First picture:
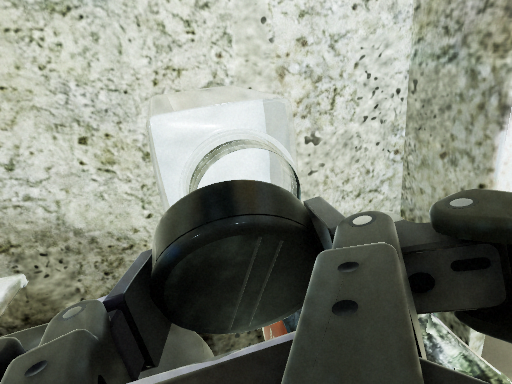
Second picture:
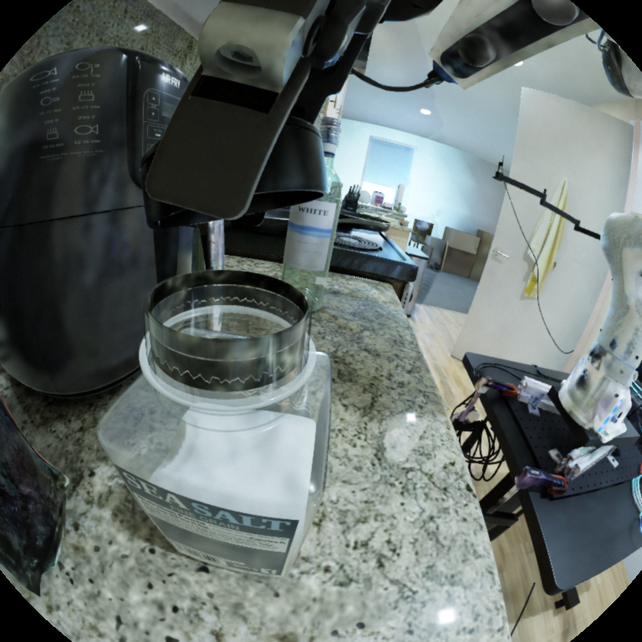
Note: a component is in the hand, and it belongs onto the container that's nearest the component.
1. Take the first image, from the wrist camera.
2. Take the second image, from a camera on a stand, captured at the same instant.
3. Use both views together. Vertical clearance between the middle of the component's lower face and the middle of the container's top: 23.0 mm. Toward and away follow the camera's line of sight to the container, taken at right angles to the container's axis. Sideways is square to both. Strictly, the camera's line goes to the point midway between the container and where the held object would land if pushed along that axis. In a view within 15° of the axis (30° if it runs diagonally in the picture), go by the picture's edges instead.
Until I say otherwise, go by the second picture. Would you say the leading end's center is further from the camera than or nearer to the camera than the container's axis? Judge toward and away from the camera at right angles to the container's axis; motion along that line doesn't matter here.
Further
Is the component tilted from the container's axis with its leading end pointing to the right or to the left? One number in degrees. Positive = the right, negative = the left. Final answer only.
14
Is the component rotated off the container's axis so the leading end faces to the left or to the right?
Right
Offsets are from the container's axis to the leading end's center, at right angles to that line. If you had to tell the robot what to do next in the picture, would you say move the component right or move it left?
I'd say move it left.
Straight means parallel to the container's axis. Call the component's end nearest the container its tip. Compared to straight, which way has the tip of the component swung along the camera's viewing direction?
Toward the camera
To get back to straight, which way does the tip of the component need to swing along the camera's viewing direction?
Away from the camera
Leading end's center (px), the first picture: (234, 241)
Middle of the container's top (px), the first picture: (250, 202)
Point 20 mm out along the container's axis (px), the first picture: (264, 222)
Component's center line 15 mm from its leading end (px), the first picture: (240, 276)
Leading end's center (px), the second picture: (238, 209)
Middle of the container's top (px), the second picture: (228, 295)
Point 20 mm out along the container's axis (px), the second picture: (232, 225)
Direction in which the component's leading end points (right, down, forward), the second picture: [0.13, 0.94, 0.33]
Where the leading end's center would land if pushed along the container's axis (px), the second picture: (232, 280)
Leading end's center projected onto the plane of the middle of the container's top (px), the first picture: (222, 215)
